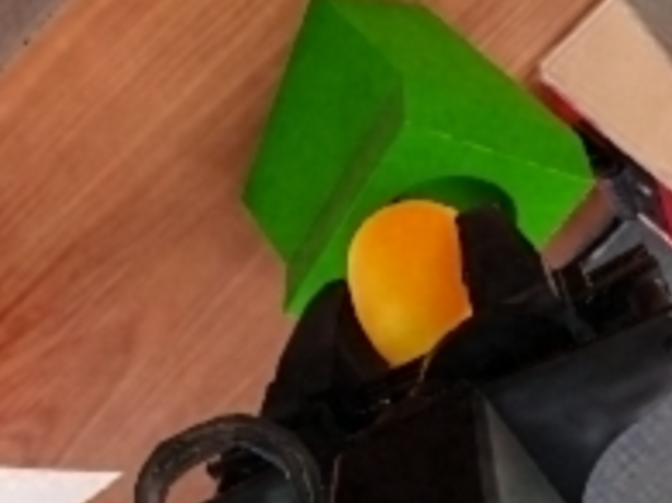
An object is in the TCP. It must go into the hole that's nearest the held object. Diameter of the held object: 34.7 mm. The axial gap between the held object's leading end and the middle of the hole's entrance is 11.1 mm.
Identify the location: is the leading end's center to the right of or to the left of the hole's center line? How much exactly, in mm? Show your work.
Leading end at (417, 262), hole at (450, 225)
Gap along the axis ≈ 11.1 mm
Pushed straight in, it lands at (414, 230)
Its miss has a component of 35.9 px to the left
Scale that way ≈ 3.79 px/mm
Offset = 35.9 / 3.79 = 9.5 mm
Final answer: 9.5 mm left

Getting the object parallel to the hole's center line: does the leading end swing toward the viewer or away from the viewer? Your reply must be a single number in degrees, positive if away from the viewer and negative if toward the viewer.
-26

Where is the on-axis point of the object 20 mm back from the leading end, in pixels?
(416, 297)

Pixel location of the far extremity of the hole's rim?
(453, 267)

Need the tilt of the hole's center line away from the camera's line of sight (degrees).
48

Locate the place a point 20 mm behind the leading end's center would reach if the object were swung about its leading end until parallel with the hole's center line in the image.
(422, 325)
